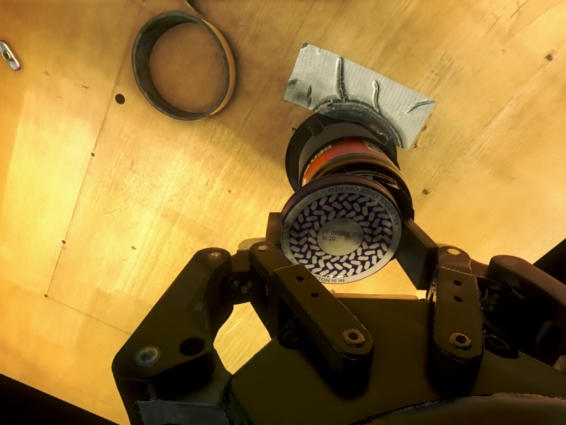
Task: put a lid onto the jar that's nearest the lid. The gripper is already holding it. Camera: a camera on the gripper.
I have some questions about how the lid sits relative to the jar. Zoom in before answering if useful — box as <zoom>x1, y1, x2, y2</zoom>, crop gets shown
<zoom>150, 110, 450, 410</zoom>
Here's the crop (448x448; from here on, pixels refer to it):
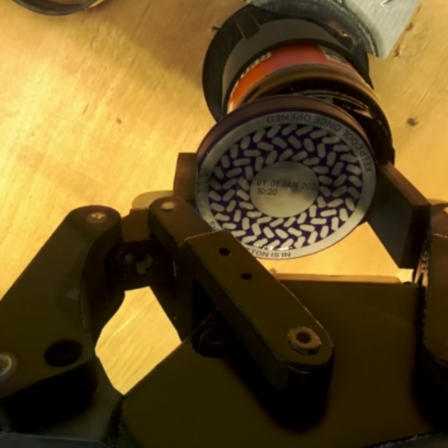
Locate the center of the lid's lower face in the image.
[280, 177]
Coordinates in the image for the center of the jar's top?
[315, 176]
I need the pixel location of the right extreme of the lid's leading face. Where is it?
[371, 154]
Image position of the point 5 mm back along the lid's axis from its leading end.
[282, 185]
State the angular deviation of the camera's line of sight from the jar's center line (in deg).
29°
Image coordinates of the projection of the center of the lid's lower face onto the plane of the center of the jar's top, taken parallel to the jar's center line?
[279, 168]
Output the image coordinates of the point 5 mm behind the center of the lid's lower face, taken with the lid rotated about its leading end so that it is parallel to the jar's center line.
[281, 184]
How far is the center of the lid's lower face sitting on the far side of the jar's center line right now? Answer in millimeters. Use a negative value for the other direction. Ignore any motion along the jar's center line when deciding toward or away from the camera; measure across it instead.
-6.9
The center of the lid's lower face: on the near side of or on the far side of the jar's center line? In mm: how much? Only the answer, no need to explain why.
Near side, 6.9 mm
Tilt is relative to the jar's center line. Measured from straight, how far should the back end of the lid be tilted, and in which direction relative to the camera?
6°, toward the camera
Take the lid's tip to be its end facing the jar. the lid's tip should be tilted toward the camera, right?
no
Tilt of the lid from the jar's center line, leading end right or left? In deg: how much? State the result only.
Left, 3°
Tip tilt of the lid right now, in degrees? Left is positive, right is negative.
+3°
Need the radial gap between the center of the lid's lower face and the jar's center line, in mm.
14.3 mm
